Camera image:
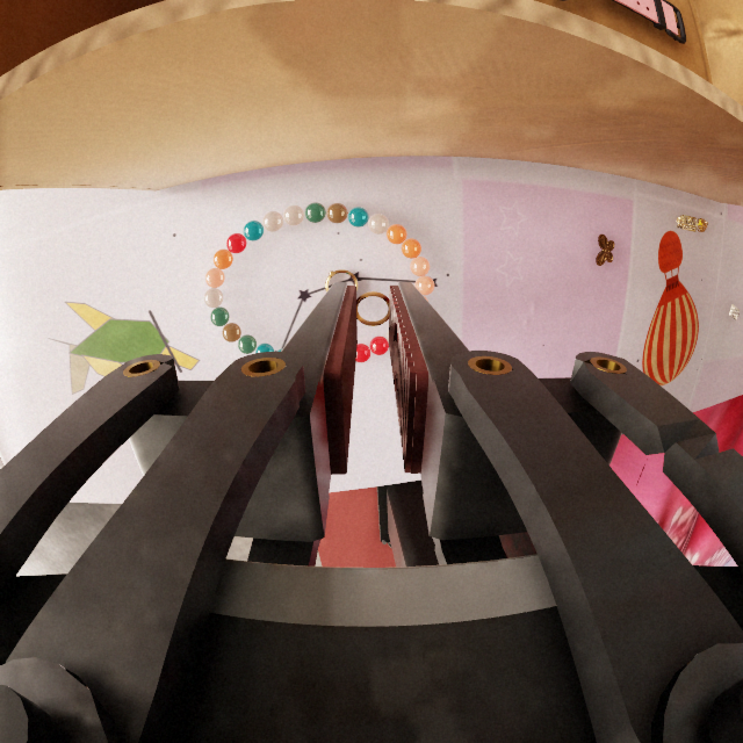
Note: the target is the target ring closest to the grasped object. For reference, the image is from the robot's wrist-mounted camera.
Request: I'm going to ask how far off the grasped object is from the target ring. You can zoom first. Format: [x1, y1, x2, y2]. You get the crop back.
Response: [320, 220, 460, 360]
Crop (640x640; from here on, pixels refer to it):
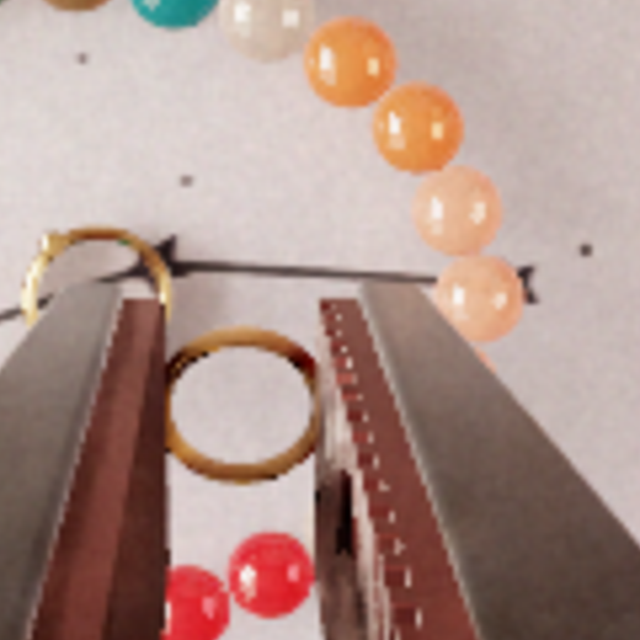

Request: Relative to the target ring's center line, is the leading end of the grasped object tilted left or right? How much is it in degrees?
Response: Unclear from this view: probably between 2.0° left and 41.0° right. A closer look or another angle would help.

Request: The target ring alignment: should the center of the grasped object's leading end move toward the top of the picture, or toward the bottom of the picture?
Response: Up

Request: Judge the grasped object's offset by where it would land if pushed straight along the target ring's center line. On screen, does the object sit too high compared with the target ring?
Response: No

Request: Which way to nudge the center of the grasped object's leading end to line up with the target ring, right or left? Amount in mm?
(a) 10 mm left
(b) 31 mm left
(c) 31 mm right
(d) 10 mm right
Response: a

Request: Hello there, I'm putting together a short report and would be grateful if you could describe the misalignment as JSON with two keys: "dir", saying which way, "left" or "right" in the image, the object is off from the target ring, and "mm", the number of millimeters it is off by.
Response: {"dir": "right", "mm": 10}

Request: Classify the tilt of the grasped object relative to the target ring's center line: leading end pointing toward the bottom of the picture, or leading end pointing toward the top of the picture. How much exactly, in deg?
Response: Can't tell exactly from this view: probably between 26.0° up and 17.0° down. I'd look again from closer, or from another side.

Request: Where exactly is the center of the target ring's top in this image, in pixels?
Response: [94, 297]

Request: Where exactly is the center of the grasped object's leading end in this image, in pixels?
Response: [246, 397]

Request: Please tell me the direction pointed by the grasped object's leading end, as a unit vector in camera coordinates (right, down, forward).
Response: [-0.01, -0.63, 0.78]

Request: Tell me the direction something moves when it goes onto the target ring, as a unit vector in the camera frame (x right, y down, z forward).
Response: [-0.13, -0.40, 0.90]

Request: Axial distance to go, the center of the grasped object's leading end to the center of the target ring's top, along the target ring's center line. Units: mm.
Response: Hard to tell when looking along the axis: about 12 to 27 mm. A side view would settle it.

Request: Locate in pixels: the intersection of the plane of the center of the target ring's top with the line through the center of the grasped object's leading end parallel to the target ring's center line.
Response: [211, 337]

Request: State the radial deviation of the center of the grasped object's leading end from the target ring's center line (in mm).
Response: 10 mm

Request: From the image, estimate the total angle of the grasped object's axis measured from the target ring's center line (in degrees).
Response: 16.3°
